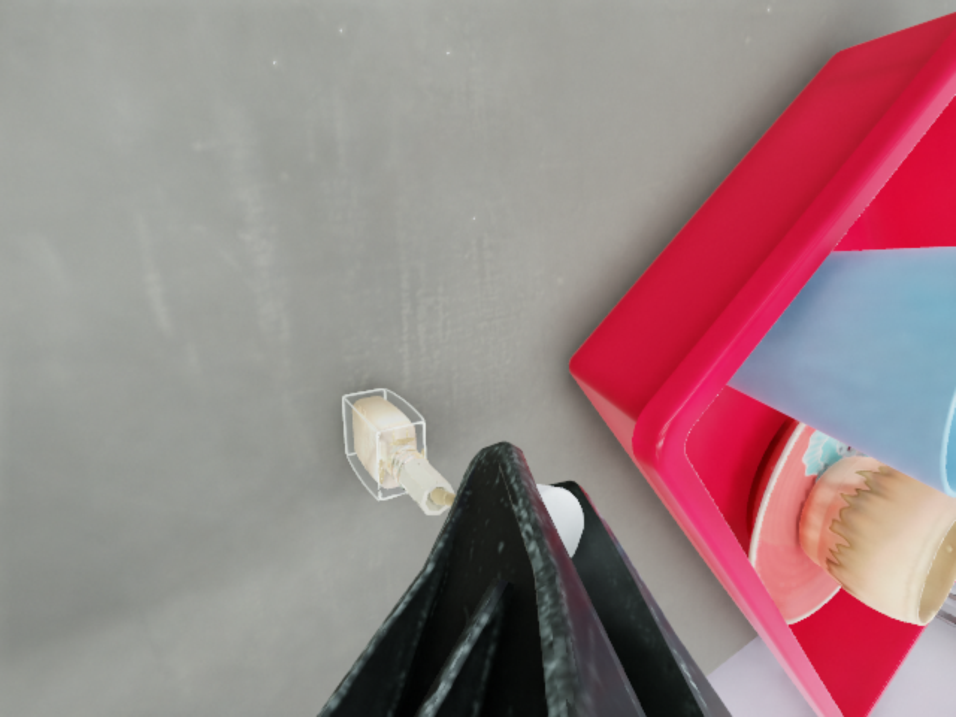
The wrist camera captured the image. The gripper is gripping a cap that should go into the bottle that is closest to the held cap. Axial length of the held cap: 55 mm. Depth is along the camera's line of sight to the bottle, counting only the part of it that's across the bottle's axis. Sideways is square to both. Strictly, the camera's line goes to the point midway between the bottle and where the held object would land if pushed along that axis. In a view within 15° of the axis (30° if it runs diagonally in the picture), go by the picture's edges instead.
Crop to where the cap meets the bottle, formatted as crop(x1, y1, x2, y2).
crop(350, 410, 500, 560)
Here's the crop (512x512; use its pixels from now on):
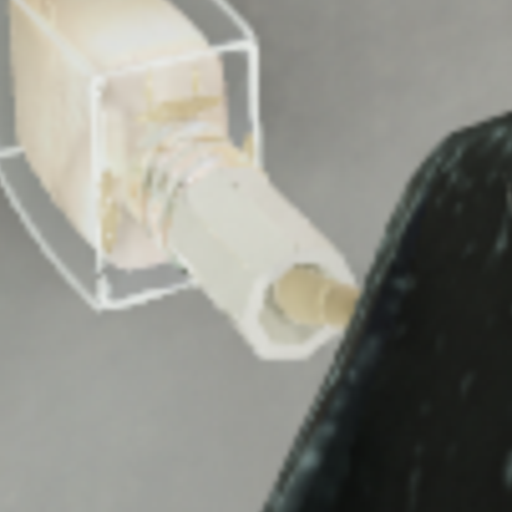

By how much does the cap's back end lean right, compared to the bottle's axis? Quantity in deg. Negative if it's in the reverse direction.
14

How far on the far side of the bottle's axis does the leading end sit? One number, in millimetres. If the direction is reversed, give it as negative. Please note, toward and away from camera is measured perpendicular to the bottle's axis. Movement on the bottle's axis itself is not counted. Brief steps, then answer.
Leading end at (283,291), bottle at (300,304)
Gap along the axis ≈ 4.1 mm
Pushed straight in, it lands at (262,268)
Its miss has a component of 52.1 px toward the camera
Scale that way ≈ 8.86 px/mm
Offset = 52.1 / 8.86 = 5.9 mm
=> -5.9

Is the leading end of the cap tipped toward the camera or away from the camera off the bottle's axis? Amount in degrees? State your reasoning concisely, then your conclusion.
Leading end at (283,291)
10 mm back along its center line: (338,305)
If it were straight, that would be at (339,350)
The difference has a component of 26.3 px toward the camera
At about 9.43 px/mm, that's 26.3 / 9.43 = 2.8 mm
Its back end leans asin(2.8 / 10) = 16° that way, so its leading end points away from the camera
=> Away, 16°

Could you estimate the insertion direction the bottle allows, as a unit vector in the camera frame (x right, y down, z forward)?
[-0.51, -0.26, 0.82]

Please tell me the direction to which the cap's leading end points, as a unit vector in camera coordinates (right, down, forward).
[-0.51, 0.11, 0.85]
